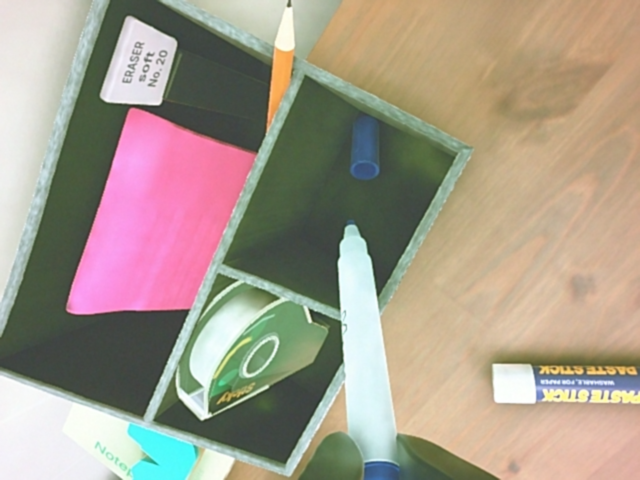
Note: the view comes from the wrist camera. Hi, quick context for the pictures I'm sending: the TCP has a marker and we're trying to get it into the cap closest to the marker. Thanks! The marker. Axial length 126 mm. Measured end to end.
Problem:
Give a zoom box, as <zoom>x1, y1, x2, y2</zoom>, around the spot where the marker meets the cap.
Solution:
<zoom>270, 140, 430, 300</zoom>
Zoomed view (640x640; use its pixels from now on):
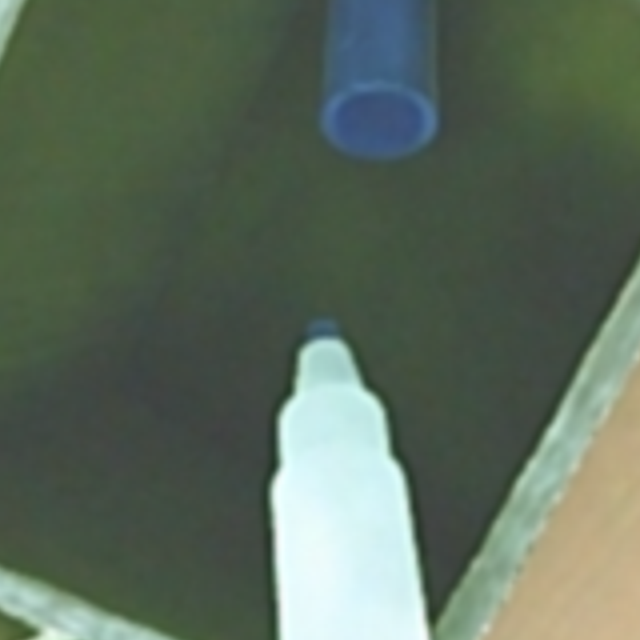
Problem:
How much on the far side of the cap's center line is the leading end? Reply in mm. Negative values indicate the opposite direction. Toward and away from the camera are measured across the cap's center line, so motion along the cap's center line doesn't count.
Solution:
+0.4
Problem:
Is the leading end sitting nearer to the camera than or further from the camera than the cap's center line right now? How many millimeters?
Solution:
further, 0.4 mm
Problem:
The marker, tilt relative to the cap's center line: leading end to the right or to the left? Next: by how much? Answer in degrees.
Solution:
left, 6°
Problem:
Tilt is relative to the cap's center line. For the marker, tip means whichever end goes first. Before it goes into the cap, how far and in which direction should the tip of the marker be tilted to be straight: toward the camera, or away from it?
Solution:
18° toward the camera
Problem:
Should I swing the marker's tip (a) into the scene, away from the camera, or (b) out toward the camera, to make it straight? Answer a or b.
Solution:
b
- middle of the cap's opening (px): x=378, y=123
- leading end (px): x=322, y=328
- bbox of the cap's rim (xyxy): [332, 91, 425, 153]
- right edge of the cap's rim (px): x=425, y=124
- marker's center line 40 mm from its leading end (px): x=345, y=559
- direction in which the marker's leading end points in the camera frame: [-0.01, -0.64, 0.77]
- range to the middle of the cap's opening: 24.9 cm
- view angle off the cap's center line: 49°
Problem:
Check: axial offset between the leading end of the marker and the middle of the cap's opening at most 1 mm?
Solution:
no
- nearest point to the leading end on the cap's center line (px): x=371, y=328
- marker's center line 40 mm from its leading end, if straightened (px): x=307, y=625
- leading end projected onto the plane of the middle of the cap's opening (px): x=332, y=123
